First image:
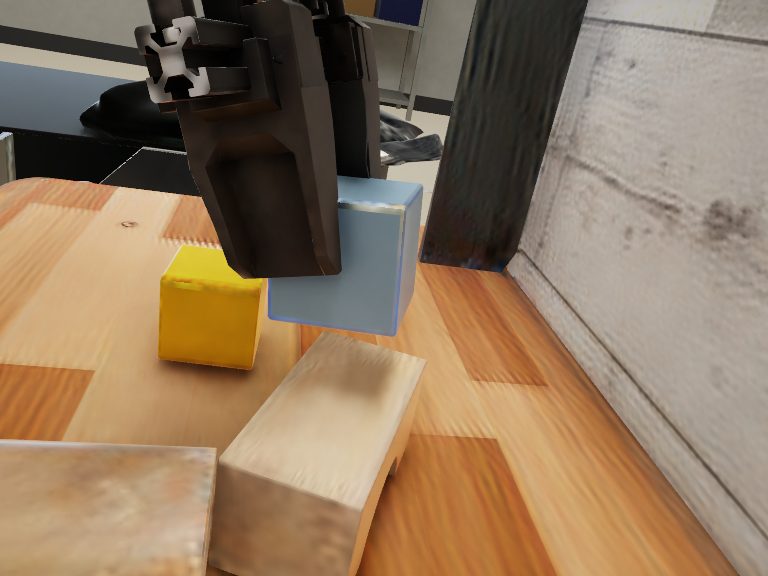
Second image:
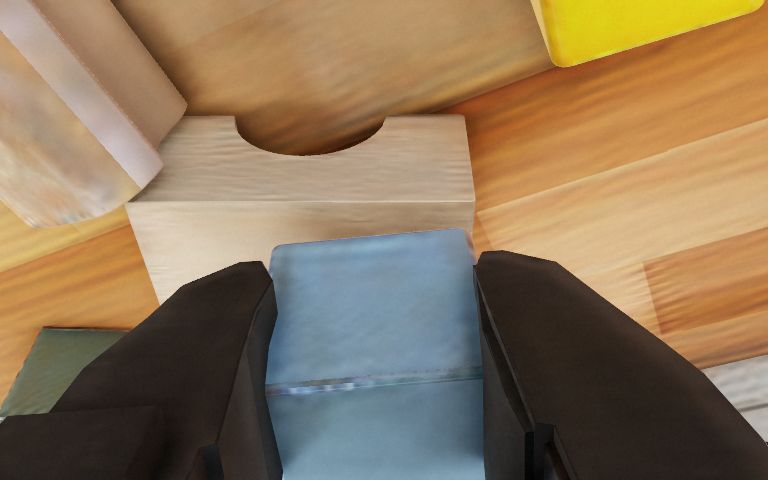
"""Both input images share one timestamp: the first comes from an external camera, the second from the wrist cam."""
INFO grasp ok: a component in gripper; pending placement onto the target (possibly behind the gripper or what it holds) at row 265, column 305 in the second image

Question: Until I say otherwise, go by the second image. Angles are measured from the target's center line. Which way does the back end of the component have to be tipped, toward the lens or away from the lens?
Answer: Away from the lens
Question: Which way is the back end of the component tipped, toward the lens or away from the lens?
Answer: Toward the lens
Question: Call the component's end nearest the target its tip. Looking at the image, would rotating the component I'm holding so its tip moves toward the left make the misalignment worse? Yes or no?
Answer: Yes
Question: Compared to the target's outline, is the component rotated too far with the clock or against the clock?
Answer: against
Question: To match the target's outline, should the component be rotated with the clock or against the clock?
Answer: with
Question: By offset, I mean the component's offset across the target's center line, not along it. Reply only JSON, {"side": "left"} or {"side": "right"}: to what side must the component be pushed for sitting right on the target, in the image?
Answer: {"side": "left"}
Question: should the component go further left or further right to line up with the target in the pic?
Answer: further left
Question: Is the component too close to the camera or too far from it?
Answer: Too close
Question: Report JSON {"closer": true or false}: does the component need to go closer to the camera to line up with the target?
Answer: {"closer": false}
